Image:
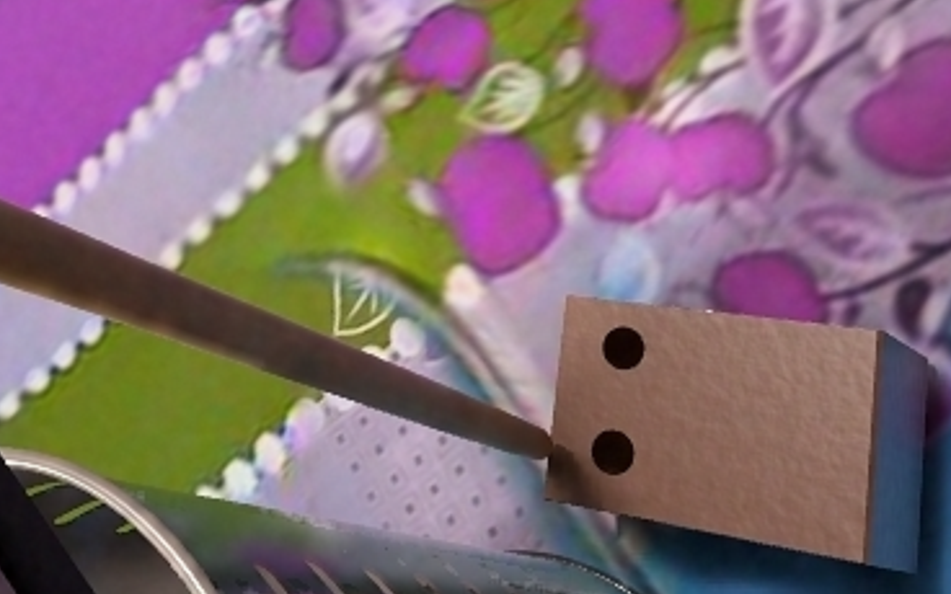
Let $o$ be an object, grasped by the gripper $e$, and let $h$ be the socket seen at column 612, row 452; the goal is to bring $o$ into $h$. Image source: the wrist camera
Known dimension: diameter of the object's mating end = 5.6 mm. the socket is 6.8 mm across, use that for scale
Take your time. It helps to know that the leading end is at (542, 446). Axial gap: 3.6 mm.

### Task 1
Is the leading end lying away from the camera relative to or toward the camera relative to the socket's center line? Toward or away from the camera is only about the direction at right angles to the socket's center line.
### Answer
away
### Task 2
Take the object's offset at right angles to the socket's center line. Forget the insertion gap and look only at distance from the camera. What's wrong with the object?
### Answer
Too far from the camera.
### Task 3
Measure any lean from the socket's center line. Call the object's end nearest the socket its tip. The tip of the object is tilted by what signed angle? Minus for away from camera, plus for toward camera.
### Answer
-4°
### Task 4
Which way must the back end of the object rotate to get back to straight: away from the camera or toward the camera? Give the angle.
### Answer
Away from the camera, 4°
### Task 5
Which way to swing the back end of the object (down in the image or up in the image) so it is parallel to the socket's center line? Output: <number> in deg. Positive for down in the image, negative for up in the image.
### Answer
2
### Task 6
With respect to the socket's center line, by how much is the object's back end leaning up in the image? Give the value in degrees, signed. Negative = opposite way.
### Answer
2
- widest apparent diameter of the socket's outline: 46 px
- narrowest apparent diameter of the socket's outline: 42 px
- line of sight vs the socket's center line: 21°
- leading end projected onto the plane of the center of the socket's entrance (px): (551, 448)
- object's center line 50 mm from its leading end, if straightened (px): (390, 408)
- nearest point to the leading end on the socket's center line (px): (604, 450)
